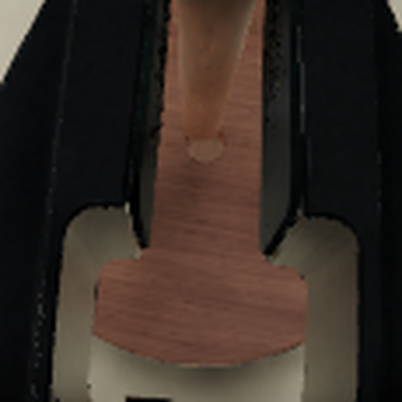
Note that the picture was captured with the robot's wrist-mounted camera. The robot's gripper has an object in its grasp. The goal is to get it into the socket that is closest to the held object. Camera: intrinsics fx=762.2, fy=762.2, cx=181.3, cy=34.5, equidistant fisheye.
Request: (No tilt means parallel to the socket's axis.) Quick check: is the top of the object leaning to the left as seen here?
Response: No.
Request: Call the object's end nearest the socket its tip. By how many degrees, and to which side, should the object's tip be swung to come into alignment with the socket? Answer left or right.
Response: 3 degrees, right
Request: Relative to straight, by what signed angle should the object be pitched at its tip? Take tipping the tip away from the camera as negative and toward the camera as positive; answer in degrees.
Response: +13°
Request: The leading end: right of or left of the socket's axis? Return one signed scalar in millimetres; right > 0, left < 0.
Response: 0
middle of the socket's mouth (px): (205, 143)
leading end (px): (201, 122)
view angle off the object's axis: 9°
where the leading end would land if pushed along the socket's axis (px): (205, 143)
